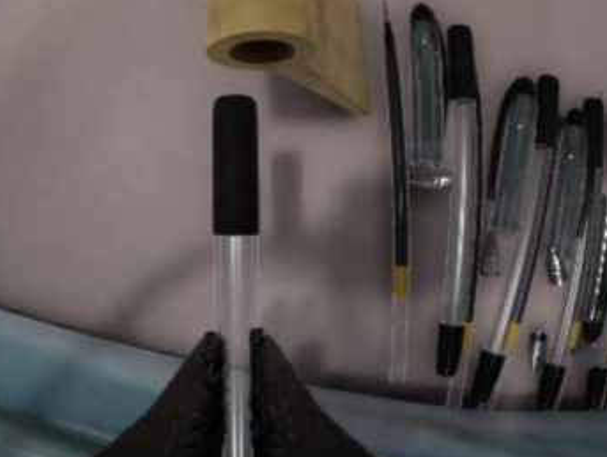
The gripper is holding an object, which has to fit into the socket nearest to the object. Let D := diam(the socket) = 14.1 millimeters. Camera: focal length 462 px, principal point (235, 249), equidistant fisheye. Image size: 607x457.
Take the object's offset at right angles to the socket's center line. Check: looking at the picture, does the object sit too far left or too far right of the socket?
Too far left
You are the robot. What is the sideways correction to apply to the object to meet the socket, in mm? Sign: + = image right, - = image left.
+6 mm
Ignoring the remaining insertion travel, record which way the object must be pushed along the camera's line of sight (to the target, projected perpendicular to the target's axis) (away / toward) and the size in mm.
Toward, 2 mm
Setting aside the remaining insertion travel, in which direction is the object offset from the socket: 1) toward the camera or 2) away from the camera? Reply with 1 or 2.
2
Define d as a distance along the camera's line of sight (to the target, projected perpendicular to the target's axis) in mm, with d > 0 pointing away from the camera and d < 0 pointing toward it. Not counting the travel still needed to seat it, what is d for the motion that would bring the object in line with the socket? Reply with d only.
-2
